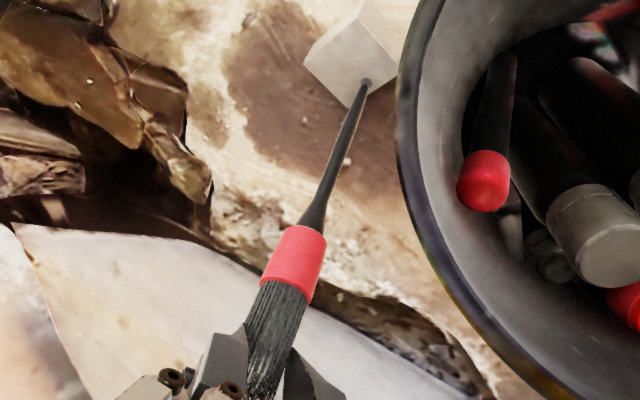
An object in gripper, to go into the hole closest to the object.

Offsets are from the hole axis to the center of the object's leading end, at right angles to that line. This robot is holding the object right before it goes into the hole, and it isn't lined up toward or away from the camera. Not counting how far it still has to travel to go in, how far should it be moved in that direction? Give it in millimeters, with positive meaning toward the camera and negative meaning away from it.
+1.7 mm
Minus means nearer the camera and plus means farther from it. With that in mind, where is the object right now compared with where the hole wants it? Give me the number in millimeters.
+1.7 mm
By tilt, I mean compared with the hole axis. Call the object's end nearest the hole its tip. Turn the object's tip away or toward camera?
toward
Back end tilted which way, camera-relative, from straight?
Toward the camera.
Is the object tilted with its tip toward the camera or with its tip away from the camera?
It's tilted 2° with its tip away from the camera.
